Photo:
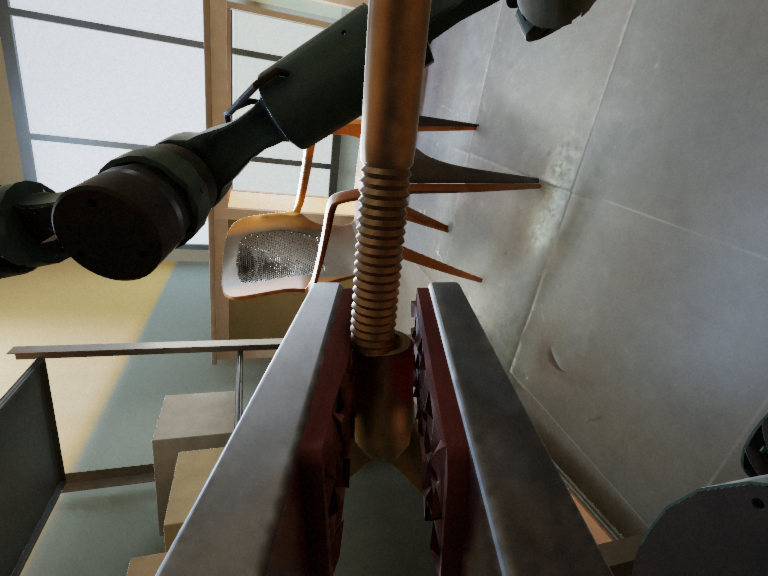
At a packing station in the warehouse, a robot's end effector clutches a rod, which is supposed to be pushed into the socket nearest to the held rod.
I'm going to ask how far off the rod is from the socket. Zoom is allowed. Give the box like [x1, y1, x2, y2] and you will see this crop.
[230, 90, 520, 380]
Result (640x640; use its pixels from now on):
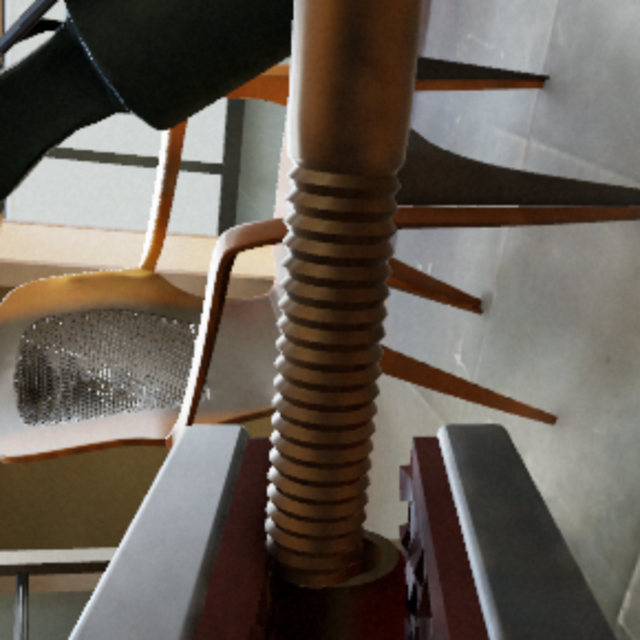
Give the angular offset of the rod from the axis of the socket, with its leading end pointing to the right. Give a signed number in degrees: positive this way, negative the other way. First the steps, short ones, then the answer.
Leading end at (311, 571)
30 mm back along its center line: (351, 78)
If it were straight, that would be at (300, 76)
The difference has a component of 50.8 px to the right
At about 18.88 px/mm, that's 50.8 / 18.88 = 2.7 mm
Its back end leans asin(2.7 / 30) = 5° that way, so its leading end points to the left
So: -5
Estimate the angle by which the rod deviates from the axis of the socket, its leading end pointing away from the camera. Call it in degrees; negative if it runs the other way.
2
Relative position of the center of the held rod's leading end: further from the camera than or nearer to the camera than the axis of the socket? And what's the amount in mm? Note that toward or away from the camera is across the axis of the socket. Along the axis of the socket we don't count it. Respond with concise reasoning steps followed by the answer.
Leading end at (311, 571), socket at (336, 554)
Gap along the axis ≈ 1.2 mm
Pushed straight in, it lands at (311, 587)
Its miss has a component of 31.9 px nearer to the camera
Scale that way ≈ 7.29 px/mm
Offset = 31.9 / 7.29 = 4.4 mm
So: Nearer, 4.4 mm
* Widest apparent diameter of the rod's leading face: 97 px
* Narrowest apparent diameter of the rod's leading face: 51 px
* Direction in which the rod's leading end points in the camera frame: [-0.08, 0.92, 0.38]
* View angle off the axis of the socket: 62°
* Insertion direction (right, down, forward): [0.01, 0.93, 0.36]
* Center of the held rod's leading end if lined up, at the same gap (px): (336, 539)
